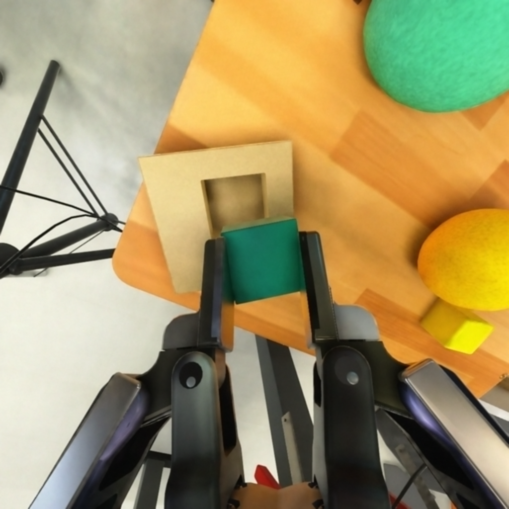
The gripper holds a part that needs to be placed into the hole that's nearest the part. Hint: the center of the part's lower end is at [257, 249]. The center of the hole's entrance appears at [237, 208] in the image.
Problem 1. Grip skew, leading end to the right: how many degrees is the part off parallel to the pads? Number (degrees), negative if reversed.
-9
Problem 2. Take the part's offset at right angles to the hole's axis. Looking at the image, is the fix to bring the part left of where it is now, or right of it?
The fix is to bring it left.
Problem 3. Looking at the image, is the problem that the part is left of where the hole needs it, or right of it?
It's right of it.
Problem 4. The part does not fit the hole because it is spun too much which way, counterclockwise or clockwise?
counterclockwise
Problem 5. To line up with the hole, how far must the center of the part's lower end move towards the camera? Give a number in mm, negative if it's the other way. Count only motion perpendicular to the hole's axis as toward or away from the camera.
19.8
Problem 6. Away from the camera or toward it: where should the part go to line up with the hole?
Toward it
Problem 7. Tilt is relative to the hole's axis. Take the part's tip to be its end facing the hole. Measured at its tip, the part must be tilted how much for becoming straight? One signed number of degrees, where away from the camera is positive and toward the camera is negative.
-13°
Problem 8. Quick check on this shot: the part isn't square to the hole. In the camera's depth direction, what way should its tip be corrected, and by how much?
Toward the camera, 13°
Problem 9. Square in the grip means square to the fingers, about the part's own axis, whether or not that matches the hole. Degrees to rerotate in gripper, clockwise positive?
+5°
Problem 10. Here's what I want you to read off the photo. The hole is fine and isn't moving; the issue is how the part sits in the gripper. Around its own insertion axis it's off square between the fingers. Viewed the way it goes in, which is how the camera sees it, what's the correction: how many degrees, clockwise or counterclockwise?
5 degrees clockwise
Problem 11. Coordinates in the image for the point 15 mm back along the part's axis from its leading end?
[261, 255]
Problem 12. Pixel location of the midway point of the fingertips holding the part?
[262, 248]
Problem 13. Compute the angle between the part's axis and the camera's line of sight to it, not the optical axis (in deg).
12
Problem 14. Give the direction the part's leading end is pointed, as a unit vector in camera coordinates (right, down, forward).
[-0.09, -0.20, 0.98]
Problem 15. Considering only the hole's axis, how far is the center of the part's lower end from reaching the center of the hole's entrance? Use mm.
Hard to tell when looking along the axis: roughly 4 to 18 mm. A look from the side would help.
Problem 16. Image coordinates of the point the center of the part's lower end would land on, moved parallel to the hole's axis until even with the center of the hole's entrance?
[254, 240]
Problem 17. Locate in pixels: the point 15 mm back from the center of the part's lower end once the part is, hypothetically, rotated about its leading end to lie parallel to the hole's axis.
[261, 262]
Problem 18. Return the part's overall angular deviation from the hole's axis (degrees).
13
